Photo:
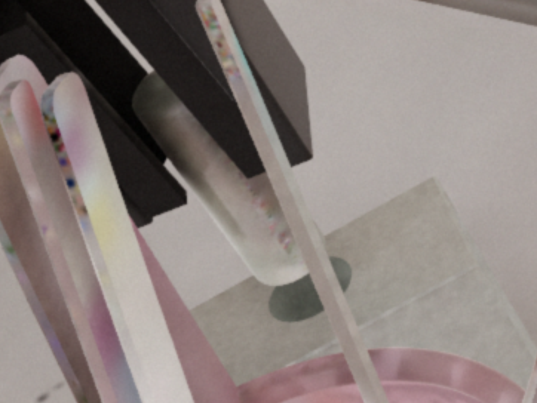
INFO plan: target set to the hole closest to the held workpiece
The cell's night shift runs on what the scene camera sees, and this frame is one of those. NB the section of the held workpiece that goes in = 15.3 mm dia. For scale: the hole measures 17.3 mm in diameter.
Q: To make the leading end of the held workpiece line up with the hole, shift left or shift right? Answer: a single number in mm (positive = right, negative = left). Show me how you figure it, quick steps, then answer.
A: Lower end at [293, 261], hole at [310, 289]
Gap along the axis ≈ 7.5 mm
Pushed straight in, it lands at [311, 289]
Its miss has a component of 0.8 px right
Scale that way ≈ 5.37 px/mm
Offset = 0.8 / 5.37 = 0.1 mm
So: -0.1

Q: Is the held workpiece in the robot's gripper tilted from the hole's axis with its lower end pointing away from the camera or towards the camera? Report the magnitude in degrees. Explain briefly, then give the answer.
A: Lower end at [293, 261]
30 mm back along its center line: [217, 150]
If it were straight, that would be at [217, 142]
The difference has a component of 6.4 px towards the camera
At about 2.78 px/mm, that's 6.4 / 2.78 = 2.3 mm
Its top leans asin(2.3 / 30) = 4° that way, so its lower end points away from the camera
So: 4° away
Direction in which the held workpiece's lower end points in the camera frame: [0.50, 0.64, 0.59]
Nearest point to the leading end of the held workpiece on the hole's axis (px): [291, 260]
